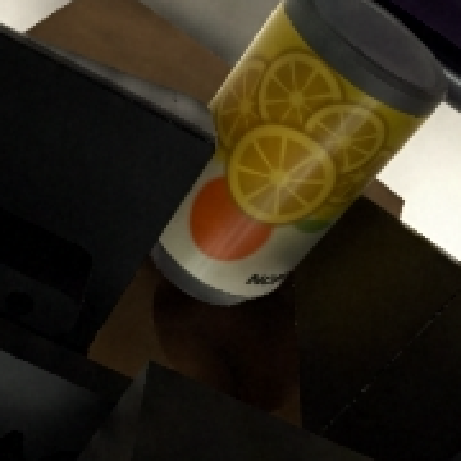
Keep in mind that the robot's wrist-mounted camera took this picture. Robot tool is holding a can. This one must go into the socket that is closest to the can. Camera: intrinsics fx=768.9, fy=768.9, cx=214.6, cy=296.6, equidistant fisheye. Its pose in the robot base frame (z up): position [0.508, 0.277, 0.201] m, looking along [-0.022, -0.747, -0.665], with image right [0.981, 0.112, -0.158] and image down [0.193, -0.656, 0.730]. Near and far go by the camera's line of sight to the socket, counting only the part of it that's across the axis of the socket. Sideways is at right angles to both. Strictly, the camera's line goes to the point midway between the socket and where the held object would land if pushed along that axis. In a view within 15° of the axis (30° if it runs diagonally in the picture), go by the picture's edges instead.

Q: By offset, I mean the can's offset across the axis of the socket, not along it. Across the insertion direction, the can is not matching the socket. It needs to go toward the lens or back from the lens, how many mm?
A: Toward the lens, 2 mm.
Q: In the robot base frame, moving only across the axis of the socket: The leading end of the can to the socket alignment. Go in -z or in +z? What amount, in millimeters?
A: 7 mm +z
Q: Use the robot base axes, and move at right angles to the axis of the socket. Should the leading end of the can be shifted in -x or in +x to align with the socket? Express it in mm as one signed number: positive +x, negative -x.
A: +11
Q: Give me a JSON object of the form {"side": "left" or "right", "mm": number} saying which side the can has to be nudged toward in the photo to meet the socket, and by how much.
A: {"side": "right", "mm": 14}
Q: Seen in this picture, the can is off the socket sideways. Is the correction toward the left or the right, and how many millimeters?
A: Toward the right, 14 mm
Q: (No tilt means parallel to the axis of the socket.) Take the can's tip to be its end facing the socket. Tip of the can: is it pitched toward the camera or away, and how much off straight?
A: Toward, 5°
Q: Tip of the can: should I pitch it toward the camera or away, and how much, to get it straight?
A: Away, 5°
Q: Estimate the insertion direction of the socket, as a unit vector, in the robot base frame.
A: [-0.39, -0.92, 0.00]
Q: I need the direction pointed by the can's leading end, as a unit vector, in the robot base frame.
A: [-0.39, -0.92, 0.09]
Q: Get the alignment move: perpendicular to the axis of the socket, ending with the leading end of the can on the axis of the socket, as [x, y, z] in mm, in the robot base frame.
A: [11.4, -4.8, 6.9]
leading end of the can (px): (201, 254)
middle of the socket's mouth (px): (234, 331)
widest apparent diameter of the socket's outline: 180 px
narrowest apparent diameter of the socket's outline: 128 px
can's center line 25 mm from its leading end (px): (276, 159)
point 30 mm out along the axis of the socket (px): (327, 238)
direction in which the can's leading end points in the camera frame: [-0.50, 0.59, 0.63]
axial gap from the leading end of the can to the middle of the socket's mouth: 7 mm
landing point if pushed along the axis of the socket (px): (183, 276)
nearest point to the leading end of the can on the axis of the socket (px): (254, 311)
